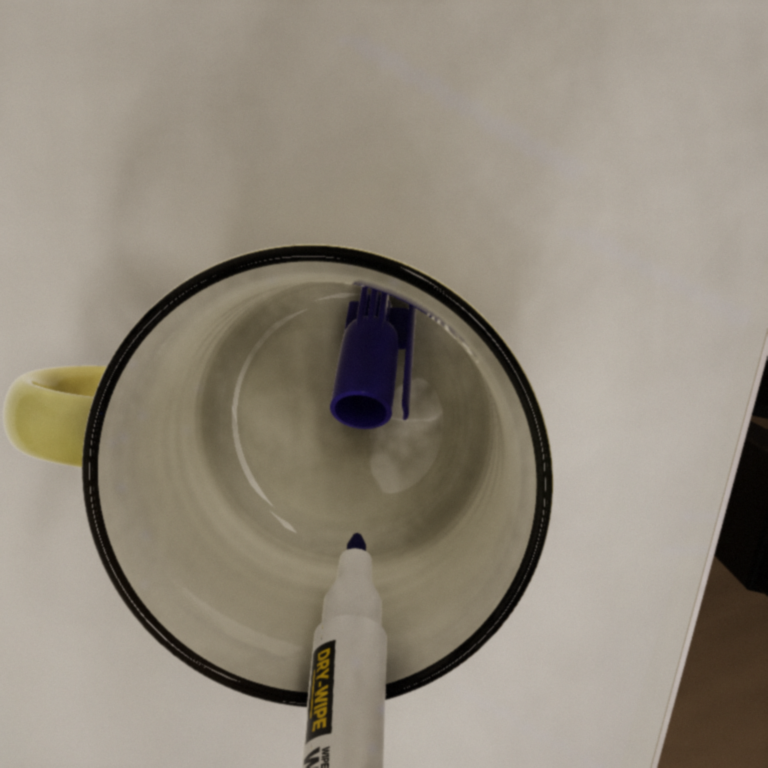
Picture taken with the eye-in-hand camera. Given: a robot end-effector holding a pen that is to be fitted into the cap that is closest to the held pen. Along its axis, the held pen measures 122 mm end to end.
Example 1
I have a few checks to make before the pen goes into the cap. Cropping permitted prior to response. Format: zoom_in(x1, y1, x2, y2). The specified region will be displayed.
zoom_in(180, 340, 490, 650)
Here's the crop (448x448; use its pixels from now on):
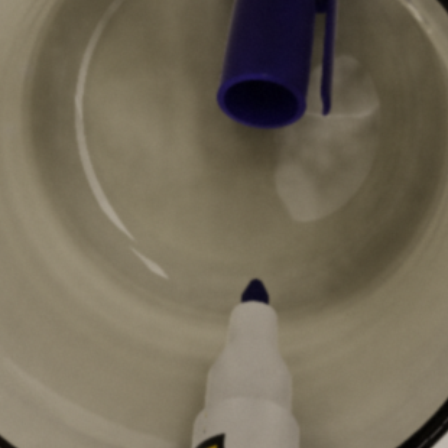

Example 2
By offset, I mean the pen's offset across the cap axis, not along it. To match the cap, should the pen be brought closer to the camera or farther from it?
Closer

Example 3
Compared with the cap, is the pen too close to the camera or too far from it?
Too far

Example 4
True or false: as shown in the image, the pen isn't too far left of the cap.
True

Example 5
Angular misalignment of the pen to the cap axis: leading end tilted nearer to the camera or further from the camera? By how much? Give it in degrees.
14° further

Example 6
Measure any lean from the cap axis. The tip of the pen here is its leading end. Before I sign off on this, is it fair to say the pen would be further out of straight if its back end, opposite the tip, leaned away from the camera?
No

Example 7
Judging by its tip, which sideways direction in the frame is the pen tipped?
Left
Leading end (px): (256, 280)
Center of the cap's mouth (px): (261, 103)
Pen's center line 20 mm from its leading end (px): (249, 382)
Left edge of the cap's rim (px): (223, 97)
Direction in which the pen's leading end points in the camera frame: [0.02, -0.61, 0.79]
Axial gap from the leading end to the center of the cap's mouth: 32.9 mm
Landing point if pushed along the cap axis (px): (277, 116)
